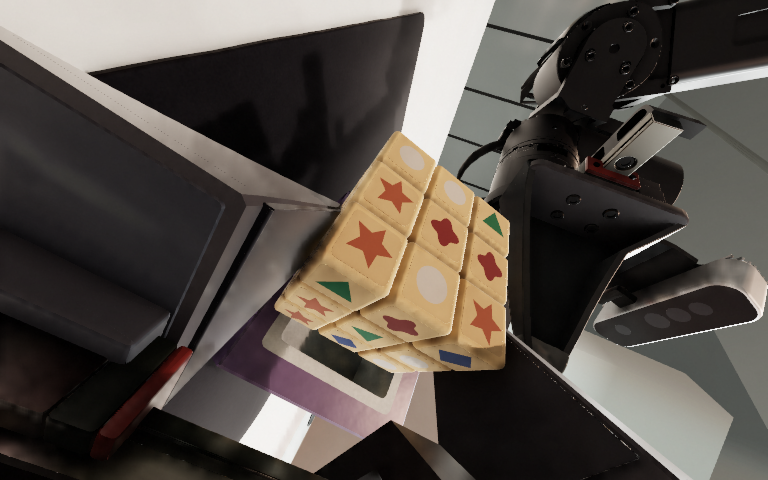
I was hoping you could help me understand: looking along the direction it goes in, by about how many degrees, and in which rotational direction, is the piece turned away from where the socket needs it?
1.6° counterclockwise
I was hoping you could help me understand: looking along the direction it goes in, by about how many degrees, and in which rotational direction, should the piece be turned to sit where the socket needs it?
1.6° clockwise
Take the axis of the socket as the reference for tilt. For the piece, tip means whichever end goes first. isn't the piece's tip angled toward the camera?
no
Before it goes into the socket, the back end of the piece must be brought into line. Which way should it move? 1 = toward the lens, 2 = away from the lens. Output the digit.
2
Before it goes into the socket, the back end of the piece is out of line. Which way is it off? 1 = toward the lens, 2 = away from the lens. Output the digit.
1
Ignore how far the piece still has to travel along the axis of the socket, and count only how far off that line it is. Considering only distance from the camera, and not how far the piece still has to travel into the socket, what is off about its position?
It is too close to the camera
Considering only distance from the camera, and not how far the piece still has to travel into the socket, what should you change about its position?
Move it farther from the camera
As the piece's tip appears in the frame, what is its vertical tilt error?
Tip tilted down
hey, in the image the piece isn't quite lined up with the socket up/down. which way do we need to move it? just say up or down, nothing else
down
